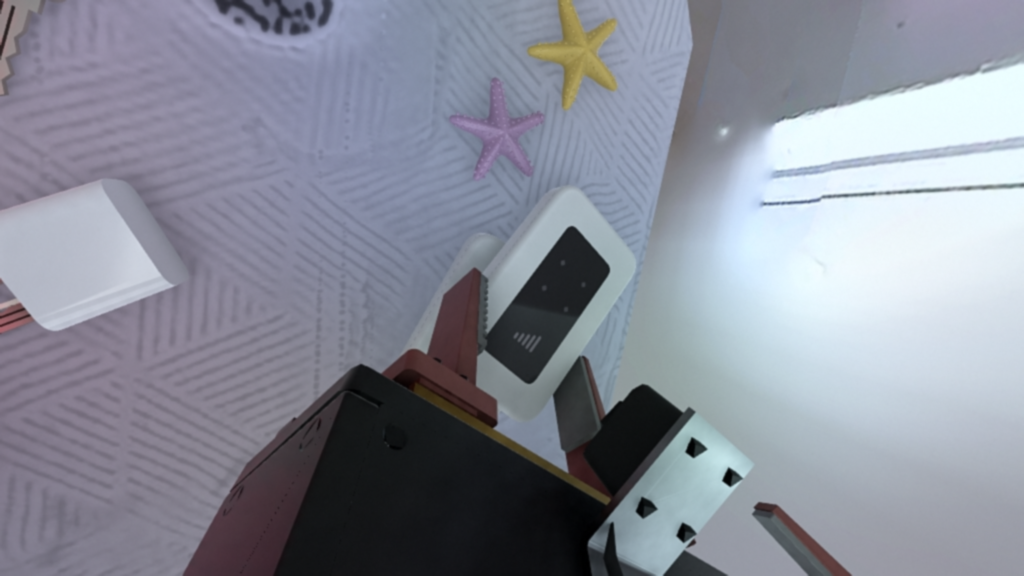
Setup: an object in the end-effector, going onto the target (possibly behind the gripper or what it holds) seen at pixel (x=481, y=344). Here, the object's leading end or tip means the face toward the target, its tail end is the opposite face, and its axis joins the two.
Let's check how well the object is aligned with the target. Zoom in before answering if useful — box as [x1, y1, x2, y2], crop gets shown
[250, 50, 750, 550]
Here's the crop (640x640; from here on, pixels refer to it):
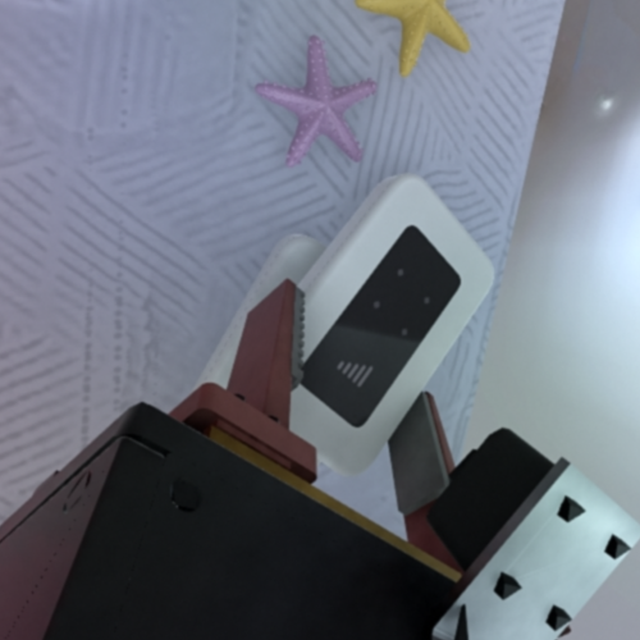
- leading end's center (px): (364, 320)
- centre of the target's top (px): (296, 376)
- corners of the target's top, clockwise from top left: (297, 227), (414, 301), (296, 509), (163, 461)
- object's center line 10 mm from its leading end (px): (379, 324)
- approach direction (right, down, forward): [-0.36, -0.19, 0.91]
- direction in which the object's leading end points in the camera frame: [-0.46, -0.09, 0.88]
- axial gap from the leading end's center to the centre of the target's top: 12.4 mm
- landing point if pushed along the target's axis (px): (350, 313)
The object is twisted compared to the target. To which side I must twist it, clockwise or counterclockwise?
Counterclockwise
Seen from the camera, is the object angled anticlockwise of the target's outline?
No
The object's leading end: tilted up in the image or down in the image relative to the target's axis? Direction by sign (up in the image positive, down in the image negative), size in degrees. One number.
-5.6
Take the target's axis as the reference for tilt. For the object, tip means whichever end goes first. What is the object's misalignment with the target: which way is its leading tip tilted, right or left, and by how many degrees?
Left, 6.5 degrees
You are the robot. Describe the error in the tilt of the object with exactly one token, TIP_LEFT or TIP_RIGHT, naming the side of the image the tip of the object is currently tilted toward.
TIP_LEFT
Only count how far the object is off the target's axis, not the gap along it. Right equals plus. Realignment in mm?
-22.0 mm
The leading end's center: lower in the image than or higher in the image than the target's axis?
higher
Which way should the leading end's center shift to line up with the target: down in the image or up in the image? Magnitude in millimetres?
down, 22.6 mm
